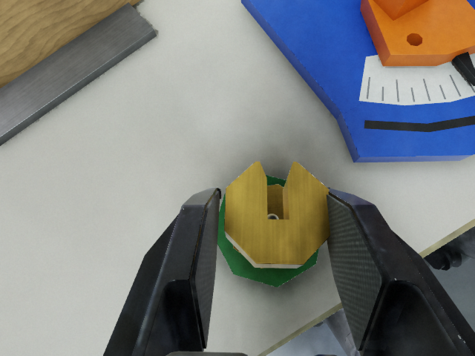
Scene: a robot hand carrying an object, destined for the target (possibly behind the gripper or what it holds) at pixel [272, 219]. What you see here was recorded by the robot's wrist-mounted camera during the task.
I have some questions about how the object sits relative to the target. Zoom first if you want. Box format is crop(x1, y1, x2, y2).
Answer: crop(200, 150, 340, 290)
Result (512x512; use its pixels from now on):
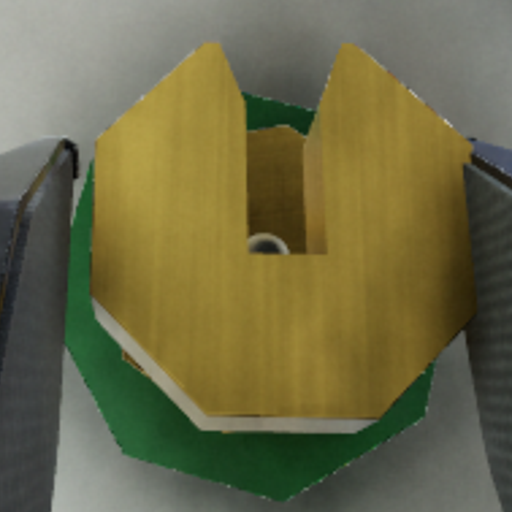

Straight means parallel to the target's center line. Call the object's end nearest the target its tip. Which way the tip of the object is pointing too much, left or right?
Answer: It points too much to the left.

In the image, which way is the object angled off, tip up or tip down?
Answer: Tip down

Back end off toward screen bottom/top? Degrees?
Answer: Toward screen top, 7°
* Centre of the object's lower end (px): [272, 251]
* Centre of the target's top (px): [266, 255]
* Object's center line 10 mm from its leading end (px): [282, 224]
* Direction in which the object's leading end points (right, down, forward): [0.02, 0.38, 0.92]
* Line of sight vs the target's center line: 8°
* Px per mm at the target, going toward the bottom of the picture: 9.4

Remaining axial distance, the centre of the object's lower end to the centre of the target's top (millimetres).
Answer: Hard to tell from nearly end-on: probably 0 to 11 mm. A look from the side would settle it.
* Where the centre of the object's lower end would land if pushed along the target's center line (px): [269, 255]
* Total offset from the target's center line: 0.4 mm
